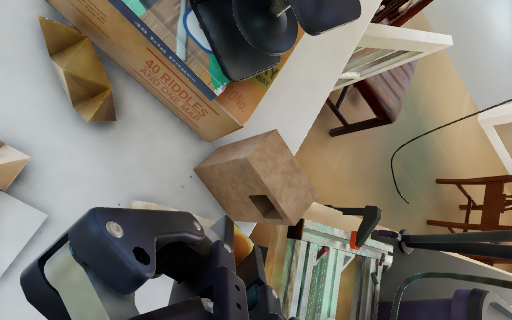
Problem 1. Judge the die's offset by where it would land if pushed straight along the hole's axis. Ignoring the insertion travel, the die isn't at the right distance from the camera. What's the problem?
It's too close to the camera.
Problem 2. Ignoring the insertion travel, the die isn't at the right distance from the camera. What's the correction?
Move it farther from the camera.
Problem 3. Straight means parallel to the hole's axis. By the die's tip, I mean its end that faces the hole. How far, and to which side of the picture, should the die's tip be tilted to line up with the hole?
4° to the left
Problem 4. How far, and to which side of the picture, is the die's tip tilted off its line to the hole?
4° to the right
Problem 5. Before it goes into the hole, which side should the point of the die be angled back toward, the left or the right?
It should be angled back toward the left.
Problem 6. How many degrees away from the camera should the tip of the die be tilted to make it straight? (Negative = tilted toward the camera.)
23°
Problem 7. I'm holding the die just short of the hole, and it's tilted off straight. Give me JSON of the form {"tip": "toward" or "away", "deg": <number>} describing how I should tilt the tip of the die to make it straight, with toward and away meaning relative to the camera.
{"tip": "away", "deg": 23}
